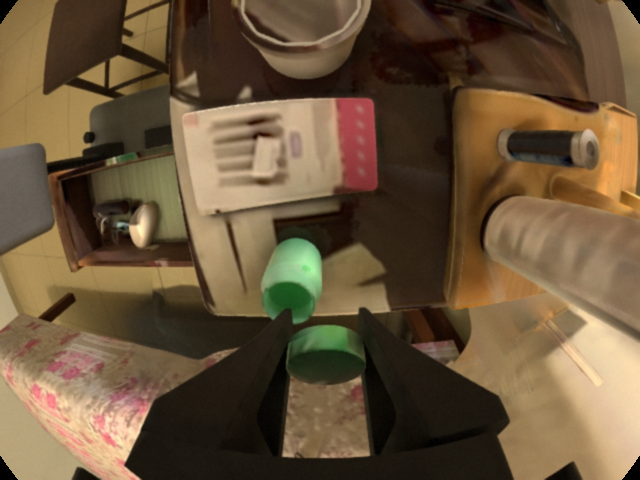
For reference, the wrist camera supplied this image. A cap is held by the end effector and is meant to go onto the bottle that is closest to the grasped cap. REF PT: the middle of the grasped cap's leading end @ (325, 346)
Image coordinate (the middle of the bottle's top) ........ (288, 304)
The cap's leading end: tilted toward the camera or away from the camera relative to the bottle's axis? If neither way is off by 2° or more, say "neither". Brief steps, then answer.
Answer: If it were straight, the cap would be seen about 43° from end-on
It's seen about 58° from end-on
Its rear end leans 58 - 43 = 15° away from the camera, so its leading end points toward the camera
So: Toward

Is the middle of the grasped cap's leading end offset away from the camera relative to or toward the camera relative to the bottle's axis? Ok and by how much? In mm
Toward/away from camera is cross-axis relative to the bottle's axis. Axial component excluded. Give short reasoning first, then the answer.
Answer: Leading end at (325, 346), bottle at (288, 304)
Gap along the axis ≈ 20.3 mm
Pushed straight on, it lands at (324, 316)
Its miss has a component of 9.2 px away from the camera
Scale that way ≈ 1.79 px/mm
Offset = 9.2 / 1.79 = 5.1 mm
So: 5.1 mm away

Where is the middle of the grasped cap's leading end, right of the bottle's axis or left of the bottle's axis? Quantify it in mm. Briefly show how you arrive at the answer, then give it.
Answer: Leading end at (325, 346), bottle at (288, 304)
Gap along the axis ≈ 20.3 mm
Pushed straight on, it lands at (324, 316)
Its miss has a component of 37.4 px right
Scale that way ≈ 2.22 px/mm
Offset = 37.4 / 2.22 = 16.8 mm
So: 16.8 mm right

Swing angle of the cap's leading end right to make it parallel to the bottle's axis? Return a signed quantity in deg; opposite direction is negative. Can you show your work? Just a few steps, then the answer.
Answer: Leading end at (325, 346)
10 mm back along its center line: (326, 368)
If it were straight, that would be at (326, 364)
The difference has a component of 0.6 px right
At about 2.72 px/mm, that's 0.6 / 2.72 = 0.2 mm
Its rear end leans asin(0.2 / 10) = 1° that way, so its leading end points left
So: 1

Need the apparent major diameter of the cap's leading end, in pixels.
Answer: 75

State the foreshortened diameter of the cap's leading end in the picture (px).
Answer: 39

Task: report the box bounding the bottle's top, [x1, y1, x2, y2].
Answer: [260, 279, 316, 325]

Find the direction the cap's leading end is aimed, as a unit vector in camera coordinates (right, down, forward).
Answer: [0.00, -0.57, 0.82]

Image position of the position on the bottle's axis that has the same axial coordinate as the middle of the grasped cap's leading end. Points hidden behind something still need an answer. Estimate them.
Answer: (282, 333)

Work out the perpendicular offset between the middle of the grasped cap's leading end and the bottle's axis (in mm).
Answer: 17.6
